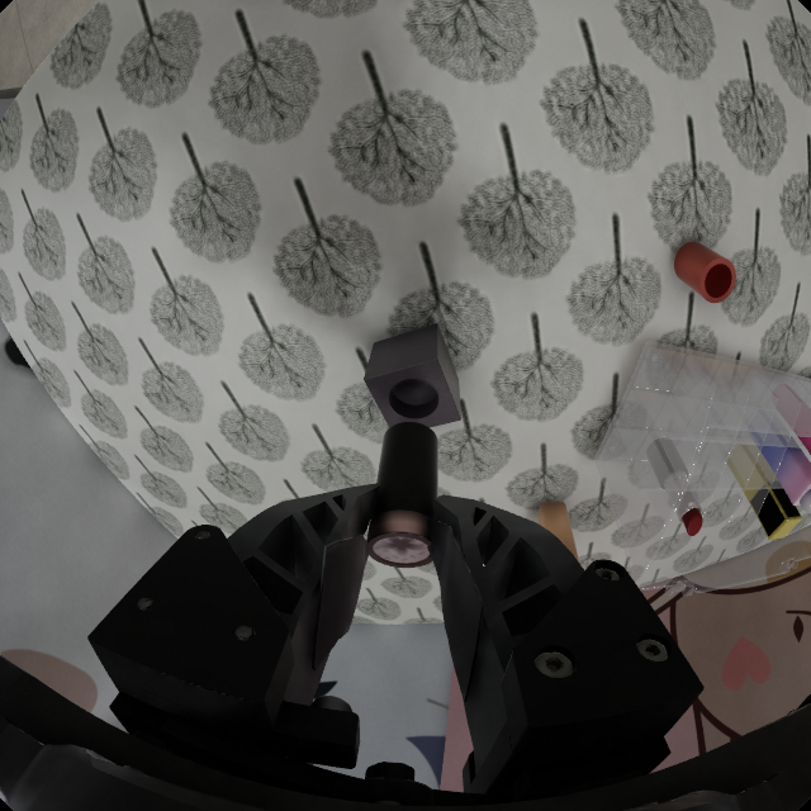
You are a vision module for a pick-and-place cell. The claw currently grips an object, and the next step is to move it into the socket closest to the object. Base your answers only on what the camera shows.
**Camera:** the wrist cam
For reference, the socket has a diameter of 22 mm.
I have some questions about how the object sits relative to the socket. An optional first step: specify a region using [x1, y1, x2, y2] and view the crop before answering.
[190, 310, 540, 660]
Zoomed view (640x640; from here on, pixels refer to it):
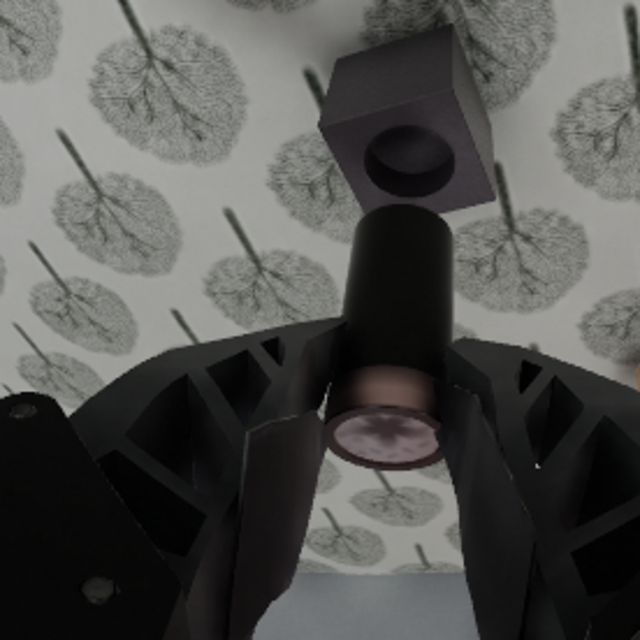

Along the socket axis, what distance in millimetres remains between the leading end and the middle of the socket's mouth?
32 mm

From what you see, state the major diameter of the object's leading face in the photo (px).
101 px

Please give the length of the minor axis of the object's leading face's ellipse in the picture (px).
72 px

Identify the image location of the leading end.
(403, 241)

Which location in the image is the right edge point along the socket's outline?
(455, 167)

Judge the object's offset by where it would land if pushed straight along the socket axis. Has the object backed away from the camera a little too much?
No

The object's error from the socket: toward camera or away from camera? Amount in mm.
Toward camera, 5 mm.

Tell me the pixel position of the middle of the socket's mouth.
(409, 163)

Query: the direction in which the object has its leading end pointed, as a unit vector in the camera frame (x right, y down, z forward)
[0.06, -0.63, 0.78]

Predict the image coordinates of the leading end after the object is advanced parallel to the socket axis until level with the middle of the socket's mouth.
(411, 148)
